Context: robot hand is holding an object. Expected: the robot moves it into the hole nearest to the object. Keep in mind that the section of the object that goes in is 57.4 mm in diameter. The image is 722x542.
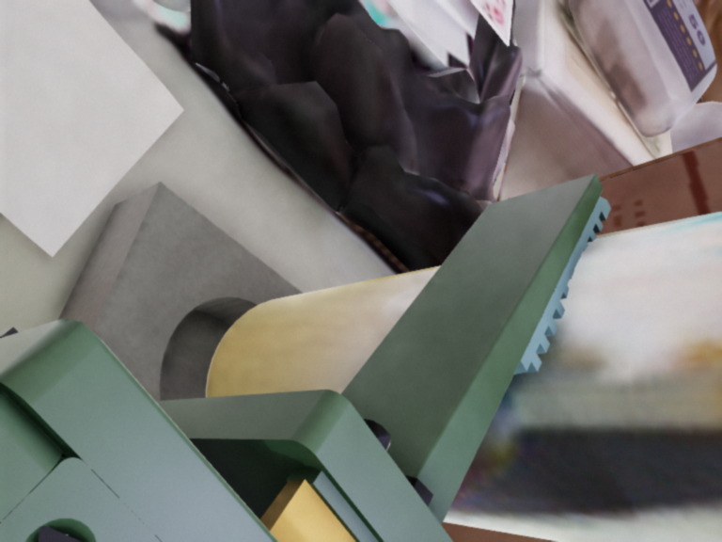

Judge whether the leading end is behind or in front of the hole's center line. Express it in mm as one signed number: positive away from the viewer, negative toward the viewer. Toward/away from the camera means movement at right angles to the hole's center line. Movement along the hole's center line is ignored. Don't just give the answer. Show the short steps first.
Leading end at [284, 392], hole at [241, 390]
Gap along the axis ≈ 13.6 mm
Pushed straight in, it lands at [253, 398]
Its miss has a component of 11.0 px away from the viewer
Scale that way ≈ 2.39 px/mm
Offset = 11.0 / 2.39 = 4.6 mm
Final answer: 4.6
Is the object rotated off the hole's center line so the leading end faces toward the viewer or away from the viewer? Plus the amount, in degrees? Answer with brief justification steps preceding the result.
Leading end at [284, 392]
50 mm back along its center line: [404, 392]
If it were straight, that would be at [421, 369]
The difference has a component of 17.6 px toward the viewer
At about 2.15 px/mm, that's 17.6 / 2.15 = 8.2 mm
Its back end leans asin(8.2 / 50) = 9° that way, so its leading end points away from the viewer
Final answer: Away, 9°
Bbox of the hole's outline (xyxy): [159, 297, 306, 489]
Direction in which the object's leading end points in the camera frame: [-0.69, 0.13, 0.72]
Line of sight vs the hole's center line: 42°
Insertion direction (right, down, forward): [-0.78, 0.23, 0.58]
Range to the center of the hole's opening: 21.0 cm
